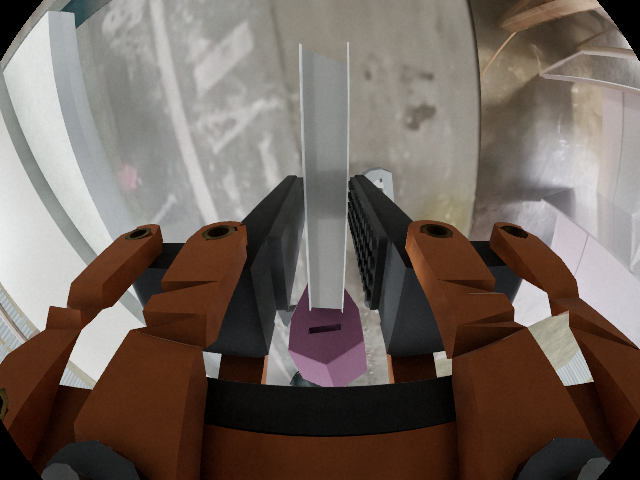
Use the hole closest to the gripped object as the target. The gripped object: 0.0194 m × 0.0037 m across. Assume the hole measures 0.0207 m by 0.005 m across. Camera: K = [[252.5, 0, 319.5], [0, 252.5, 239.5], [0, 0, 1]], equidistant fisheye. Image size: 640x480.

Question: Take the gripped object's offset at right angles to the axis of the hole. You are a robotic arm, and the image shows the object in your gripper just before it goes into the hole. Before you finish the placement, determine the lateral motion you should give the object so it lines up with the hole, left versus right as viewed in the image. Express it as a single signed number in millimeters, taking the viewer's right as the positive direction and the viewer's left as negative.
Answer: -4.1 mm
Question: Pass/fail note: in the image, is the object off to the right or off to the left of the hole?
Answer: Off to the right
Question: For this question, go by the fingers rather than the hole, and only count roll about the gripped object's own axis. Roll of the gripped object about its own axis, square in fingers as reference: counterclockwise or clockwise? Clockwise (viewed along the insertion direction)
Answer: clockwise
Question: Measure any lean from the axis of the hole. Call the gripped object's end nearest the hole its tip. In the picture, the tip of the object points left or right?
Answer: left
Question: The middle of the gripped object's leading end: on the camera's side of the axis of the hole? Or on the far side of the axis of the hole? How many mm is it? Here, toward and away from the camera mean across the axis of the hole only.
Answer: far side, 1.0 mm
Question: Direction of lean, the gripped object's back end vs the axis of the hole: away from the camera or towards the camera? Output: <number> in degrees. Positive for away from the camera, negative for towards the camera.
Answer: 1
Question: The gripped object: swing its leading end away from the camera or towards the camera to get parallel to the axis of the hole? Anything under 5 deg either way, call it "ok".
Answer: ok
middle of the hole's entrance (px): x=324, y=328
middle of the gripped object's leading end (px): x=326, y=309
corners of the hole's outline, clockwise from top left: x=308, y=327, x=340, y=323, x=341, y=329, x=308, y=334
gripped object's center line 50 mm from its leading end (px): x=326, y=233
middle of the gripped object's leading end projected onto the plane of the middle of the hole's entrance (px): x=330, y=326
